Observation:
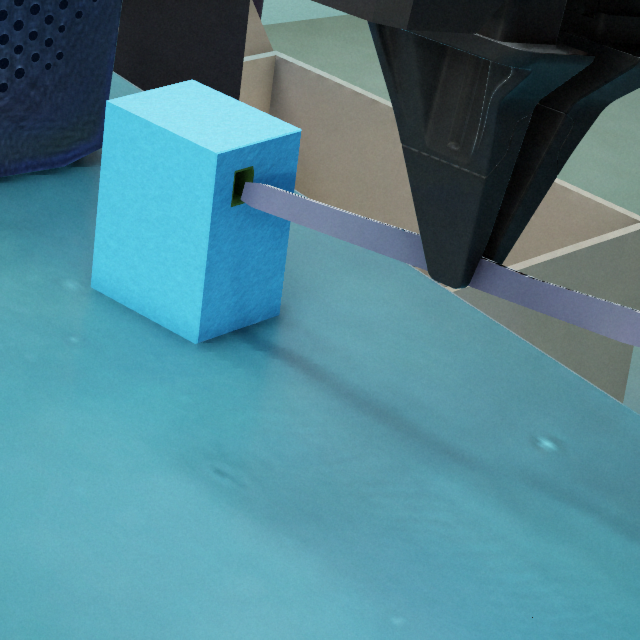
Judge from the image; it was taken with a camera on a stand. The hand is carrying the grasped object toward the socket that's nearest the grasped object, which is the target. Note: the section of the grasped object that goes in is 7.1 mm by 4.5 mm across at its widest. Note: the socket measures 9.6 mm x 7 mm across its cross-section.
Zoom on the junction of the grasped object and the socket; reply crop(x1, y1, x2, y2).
crop(220, 140, 330, 250)
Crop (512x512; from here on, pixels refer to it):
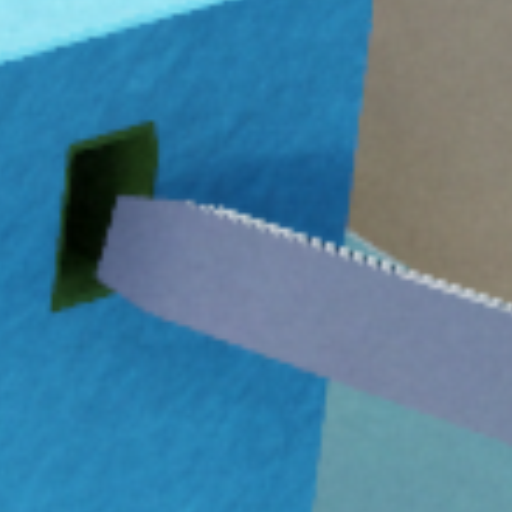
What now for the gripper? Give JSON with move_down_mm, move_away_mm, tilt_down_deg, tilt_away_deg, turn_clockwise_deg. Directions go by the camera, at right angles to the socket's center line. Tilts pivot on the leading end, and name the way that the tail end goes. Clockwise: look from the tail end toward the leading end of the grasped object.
{"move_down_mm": -0.8, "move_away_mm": 0.2, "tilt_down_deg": 5, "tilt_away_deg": 1, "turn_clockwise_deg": -19}
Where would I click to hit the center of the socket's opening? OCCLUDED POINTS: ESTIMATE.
(106, 215)
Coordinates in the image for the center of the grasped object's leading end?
(128, 240)
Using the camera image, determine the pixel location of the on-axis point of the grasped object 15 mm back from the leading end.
(313, 306)
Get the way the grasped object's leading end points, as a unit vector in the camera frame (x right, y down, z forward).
[-0.74, -0.29, 0.60]
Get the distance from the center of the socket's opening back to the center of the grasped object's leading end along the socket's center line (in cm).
0.25
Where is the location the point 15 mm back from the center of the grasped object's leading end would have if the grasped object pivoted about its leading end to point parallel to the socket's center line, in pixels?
(308, 327)
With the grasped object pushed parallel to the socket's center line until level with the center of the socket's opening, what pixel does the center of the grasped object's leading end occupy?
(98, 226)
